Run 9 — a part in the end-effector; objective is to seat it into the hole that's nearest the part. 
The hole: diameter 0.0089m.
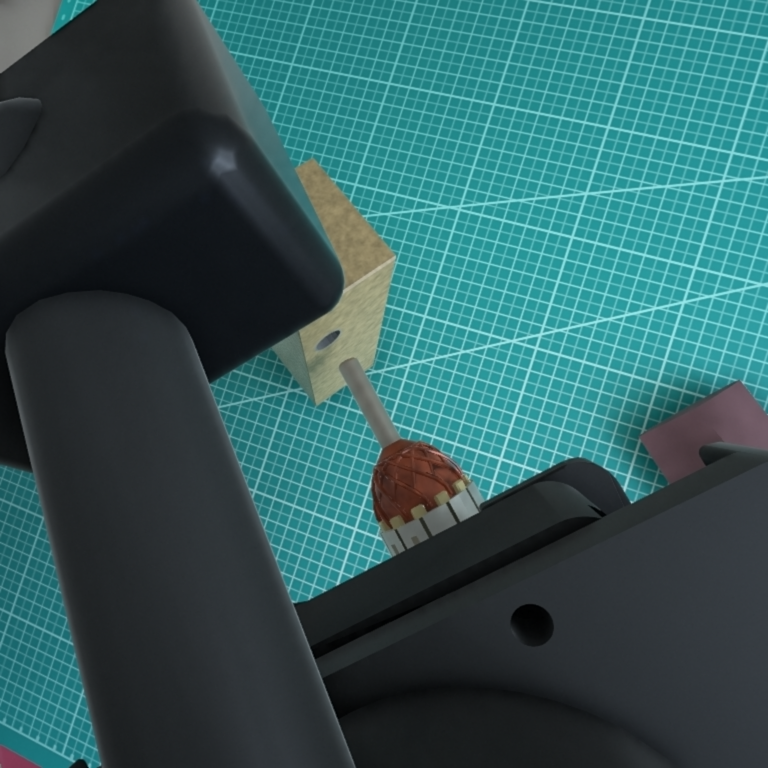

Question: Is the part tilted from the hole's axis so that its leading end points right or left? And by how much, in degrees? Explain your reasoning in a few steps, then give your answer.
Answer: Leading end at x=346, y=361
50 mm back along its center line: x=427, y=508
If it were straight, that would be at x=450, y=493
The difference has a component of 27.8 px left
At about 3.44 px/mm, that's 27.8 / 3.44 = 8.1 mm
Its rear end leans asin(8.1 / 50) = 9° that way, so its leading end points right
=> 9° right
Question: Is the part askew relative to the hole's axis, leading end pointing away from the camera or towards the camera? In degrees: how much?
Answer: 2° towards
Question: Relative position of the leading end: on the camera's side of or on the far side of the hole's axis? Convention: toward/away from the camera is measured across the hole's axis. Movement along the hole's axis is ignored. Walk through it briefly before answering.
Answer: Leading end at x=346, y=361, hole at x=328, y=340
Gap along the axis ≈ 7.7 mm
Pushed straight in, it lands at x=331, y=342
Its miss has a component of 3.7 px away from the camera
Scale that way ≈ 0.97 px/mm
Offset = 3.7 / 0.97 = 3.8 mm
=> Far side
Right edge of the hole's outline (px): x=340, y=331
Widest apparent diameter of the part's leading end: 22 px
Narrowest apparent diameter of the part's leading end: 4 px
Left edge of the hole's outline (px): x=316, y=349
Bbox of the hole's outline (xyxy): [316, 330, 340, 350]
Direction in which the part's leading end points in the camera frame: [-0.48, -0.87, 0.13]
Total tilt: 9°
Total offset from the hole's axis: 3.9 mm
